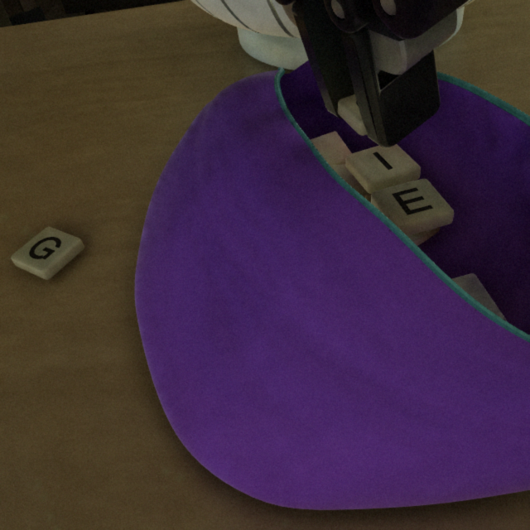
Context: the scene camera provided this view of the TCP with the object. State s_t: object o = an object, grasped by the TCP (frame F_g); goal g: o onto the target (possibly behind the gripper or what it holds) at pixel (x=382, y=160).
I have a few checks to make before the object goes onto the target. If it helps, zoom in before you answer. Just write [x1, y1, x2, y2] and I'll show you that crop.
[300, 70, 460, 230]
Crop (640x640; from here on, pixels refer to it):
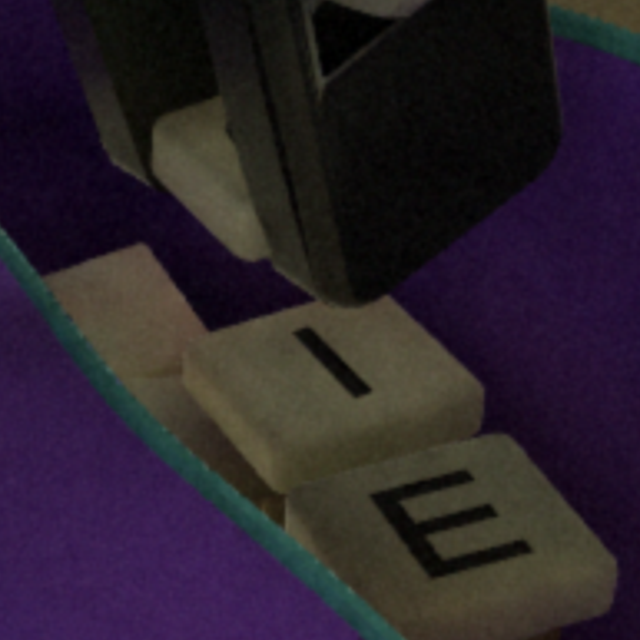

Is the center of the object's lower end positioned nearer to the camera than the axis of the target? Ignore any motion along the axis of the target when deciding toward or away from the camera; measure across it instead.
yes

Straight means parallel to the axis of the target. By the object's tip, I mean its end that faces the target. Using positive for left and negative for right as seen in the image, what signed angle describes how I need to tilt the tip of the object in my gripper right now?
-3°

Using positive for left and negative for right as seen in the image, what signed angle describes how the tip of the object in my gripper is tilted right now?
3°

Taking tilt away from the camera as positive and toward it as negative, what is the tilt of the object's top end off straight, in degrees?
+2°

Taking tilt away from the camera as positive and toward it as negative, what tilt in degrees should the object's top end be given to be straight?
-2°

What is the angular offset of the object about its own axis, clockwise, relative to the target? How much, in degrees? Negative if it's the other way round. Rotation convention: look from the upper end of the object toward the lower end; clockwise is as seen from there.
0

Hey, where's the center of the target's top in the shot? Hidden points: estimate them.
(330, 360)

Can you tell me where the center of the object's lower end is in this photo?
(298, 182)

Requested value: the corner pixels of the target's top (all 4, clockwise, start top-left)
(176, 337), (377, 274), (494, 385), (279, 454)

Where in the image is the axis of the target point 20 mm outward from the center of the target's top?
(337, 138)

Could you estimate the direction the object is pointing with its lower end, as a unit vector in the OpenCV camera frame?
[0.08, 0.73, 0.68]

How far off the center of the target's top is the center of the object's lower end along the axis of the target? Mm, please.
19.1 mm

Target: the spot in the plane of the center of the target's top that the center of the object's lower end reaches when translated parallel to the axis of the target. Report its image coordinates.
(295, 394)

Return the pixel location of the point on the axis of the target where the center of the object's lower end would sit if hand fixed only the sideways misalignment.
(336, 149)
